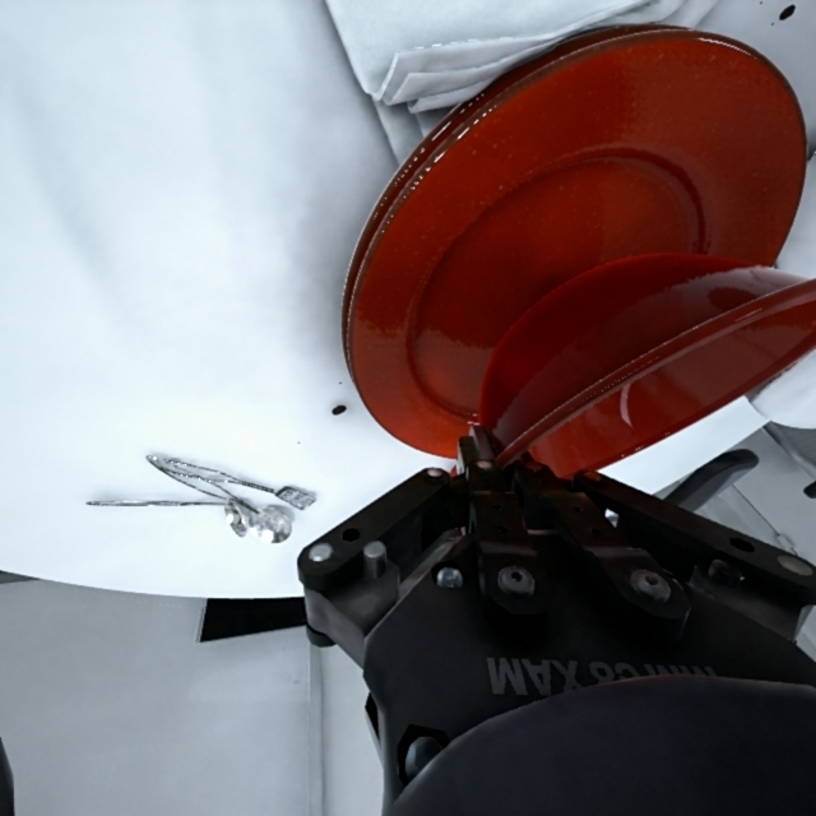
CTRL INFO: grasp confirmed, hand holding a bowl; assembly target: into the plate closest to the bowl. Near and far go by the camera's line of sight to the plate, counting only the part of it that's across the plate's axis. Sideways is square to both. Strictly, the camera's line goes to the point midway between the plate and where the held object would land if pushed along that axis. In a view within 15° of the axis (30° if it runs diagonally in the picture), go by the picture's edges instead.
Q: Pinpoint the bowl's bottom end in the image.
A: (567, 335)
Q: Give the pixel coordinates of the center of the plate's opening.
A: (562, 339)
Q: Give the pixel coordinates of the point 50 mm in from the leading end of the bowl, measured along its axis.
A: (623, 407)
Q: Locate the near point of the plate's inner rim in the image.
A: (435, 186)
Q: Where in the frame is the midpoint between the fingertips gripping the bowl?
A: (483, 444)
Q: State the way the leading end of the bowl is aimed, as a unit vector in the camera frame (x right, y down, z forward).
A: [-0.33, -0.81, 0.48]
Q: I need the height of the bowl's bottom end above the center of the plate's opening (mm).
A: 14.8 mm
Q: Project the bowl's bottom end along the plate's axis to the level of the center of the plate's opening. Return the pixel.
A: (554, 320)
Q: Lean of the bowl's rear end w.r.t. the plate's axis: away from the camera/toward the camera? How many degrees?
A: away, 14.2°
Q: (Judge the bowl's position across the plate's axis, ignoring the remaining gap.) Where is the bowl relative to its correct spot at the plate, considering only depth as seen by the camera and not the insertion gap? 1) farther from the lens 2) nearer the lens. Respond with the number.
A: 2
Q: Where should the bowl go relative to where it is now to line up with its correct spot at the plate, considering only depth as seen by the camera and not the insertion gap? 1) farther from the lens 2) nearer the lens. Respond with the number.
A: 1
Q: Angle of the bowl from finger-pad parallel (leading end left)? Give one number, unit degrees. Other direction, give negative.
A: 20.8
